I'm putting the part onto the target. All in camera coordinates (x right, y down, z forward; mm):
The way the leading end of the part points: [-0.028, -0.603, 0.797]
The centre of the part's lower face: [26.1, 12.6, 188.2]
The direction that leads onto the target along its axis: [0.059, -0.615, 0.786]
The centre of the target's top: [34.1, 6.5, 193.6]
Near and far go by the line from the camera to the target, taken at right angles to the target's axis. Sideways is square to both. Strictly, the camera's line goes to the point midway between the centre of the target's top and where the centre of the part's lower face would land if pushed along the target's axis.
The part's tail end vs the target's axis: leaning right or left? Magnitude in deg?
right, 5°
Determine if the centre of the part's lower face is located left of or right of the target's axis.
left
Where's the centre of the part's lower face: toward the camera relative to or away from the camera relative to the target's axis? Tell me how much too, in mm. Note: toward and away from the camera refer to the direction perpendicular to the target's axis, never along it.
away, 0.2 mm
